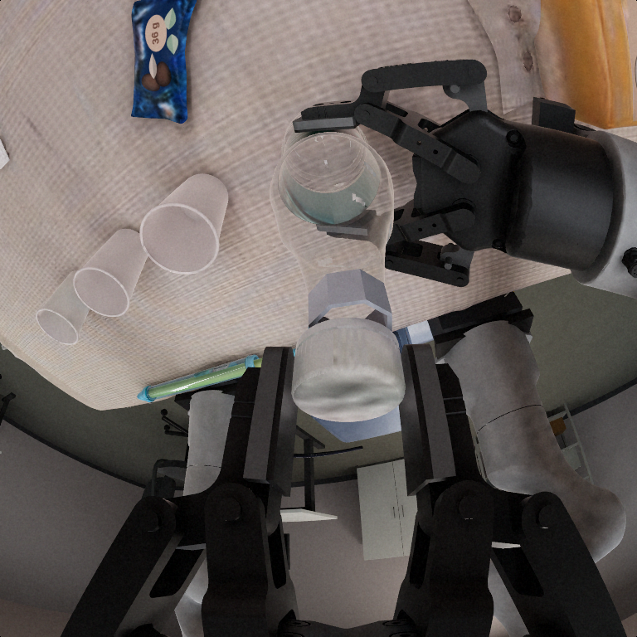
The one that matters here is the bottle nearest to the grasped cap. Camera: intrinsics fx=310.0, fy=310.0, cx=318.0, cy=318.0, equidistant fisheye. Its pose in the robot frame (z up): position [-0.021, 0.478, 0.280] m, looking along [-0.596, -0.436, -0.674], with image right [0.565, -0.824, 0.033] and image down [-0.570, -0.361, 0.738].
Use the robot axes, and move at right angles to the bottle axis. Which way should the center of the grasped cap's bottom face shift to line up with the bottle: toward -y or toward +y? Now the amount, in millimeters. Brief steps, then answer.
Move to the right ≈ 2.2 mm, along [0.69, -0.73, 0.00]
Move further from the camera ≈ -5.0 mm, along [-0.73, -0.69, 0.00]
y: 2.2 × -0.73 + -5.0 × -0.69 = 1.8 mm
Final answer: +y, 1.8 mm

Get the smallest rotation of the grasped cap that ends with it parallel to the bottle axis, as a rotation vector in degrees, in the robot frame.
[3, 2, 0]

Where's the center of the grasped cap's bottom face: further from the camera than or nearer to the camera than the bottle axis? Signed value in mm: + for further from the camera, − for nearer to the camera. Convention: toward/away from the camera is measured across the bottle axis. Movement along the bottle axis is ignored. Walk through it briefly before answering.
Leading end at (347, 351), bottle at (352, 331)
Gap along the axis ≈ 3.7 mm
Pushed straight on, it lands at (346, 342)
Its miss has a component of 10.3 px further from the camera
Scale that way ≈ 2.04 px/mm
Offset = 10.3 / 2.04 = 5.0 mm
Final answer: 5.0

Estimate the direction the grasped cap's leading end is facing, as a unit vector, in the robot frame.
[0.04, -0.05, -1.00]

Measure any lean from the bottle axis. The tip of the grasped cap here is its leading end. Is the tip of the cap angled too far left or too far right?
Too far right

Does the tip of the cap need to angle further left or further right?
Further left

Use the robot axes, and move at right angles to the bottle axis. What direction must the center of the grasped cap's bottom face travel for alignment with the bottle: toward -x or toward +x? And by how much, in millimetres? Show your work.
Move to the right ≈ 2.2 mm, along [0.69, -0.73, 0.00]
Move further from the camera ≈ -5.0 mm, along [-0.73, -0.69, 0.00]
x: 2.2 × 0.69 + -5.0 × -0.73 = 5.2 mm
Final answer: +x, 5.2 mm
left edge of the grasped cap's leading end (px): (296, 355)
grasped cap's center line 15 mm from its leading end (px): (348, 395)
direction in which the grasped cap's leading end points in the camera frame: [0.03, -0.74, 0.67]
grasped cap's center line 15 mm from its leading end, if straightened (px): (352, 395)
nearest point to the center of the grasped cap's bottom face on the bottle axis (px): (353, 340)
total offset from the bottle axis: 5.5 mm
